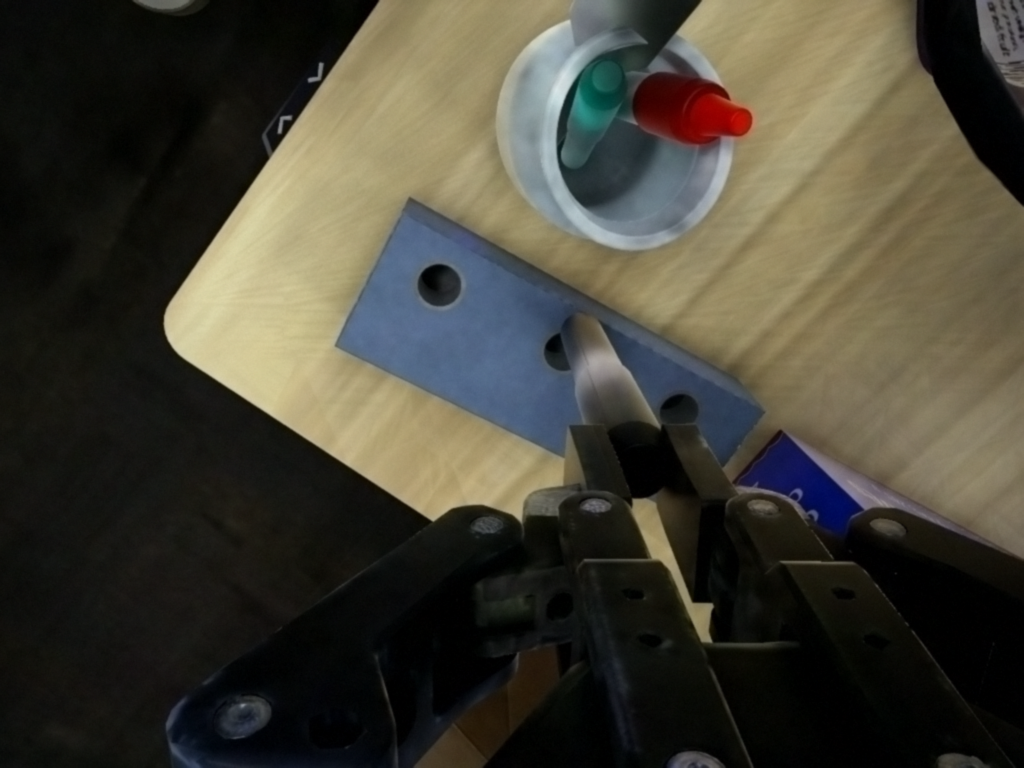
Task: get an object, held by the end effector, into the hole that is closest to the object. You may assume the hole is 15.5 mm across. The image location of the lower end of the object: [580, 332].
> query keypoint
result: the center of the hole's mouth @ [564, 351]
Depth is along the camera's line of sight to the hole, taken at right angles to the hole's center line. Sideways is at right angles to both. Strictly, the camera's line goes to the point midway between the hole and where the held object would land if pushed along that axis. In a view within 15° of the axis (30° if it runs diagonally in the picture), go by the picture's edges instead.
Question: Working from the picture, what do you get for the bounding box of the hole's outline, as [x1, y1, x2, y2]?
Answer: [544, 332, 585, 371]

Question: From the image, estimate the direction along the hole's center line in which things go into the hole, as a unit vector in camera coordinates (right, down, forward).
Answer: [-0.06, -0.39, 0.92]

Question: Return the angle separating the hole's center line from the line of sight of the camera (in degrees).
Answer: 21.9°

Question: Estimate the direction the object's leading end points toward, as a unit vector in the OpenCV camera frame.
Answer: [-0.02, -0.31, 0.95]

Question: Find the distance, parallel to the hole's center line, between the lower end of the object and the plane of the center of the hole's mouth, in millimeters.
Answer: 6 mm

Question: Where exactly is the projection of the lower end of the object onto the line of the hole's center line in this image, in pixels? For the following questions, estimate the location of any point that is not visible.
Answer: [566, 357]

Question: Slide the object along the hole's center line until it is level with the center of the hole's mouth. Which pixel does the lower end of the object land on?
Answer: [578, 326]

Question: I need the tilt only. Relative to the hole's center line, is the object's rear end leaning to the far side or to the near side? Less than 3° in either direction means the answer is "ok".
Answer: near side

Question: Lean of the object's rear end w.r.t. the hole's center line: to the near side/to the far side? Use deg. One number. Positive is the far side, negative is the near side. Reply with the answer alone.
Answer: -5.2

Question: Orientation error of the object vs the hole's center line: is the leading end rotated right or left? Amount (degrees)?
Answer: right, 0.5°

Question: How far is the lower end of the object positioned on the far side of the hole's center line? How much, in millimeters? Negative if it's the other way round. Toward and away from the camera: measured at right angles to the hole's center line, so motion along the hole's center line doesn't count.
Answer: -7
